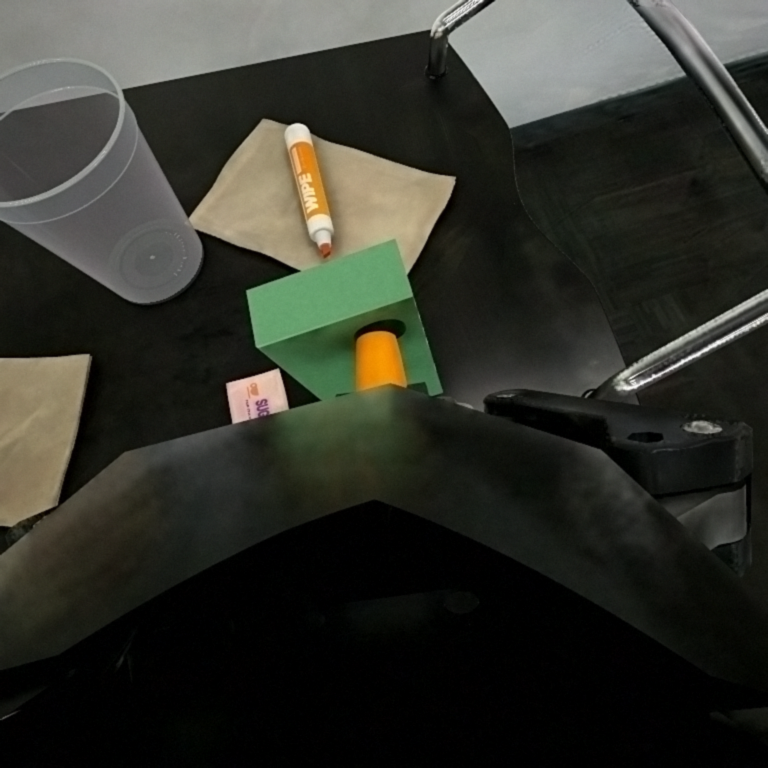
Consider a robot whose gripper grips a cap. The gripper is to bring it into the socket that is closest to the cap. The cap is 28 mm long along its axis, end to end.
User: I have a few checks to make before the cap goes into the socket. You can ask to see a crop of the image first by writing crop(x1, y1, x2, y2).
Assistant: crop(320, 280, 450, 410)
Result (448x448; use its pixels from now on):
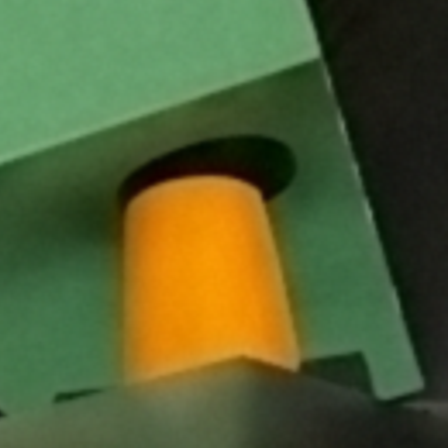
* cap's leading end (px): (193, 202)
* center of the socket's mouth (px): (207, 184)
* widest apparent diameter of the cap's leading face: 138 px
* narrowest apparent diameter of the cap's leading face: 54 px
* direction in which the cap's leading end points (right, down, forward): [-0.11, -0.95, 0.30]
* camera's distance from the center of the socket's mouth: 18.4 cm
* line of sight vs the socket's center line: 63.9°
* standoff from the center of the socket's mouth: 3.4 mm
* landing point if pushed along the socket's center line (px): (185, 175)
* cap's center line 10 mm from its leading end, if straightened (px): (215, 284)
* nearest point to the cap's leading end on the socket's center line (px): (214, 211)
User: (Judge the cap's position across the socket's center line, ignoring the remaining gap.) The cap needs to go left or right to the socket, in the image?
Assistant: Right
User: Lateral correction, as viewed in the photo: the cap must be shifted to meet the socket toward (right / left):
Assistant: Right
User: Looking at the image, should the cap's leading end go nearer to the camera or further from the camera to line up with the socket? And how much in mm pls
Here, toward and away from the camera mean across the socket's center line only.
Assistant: further, 3.7 mm
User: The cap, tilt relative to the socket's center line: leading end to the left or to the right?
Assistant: right
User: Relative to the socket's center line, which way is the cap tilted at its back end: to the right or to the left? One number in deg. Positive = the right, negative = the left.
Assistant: -7.8
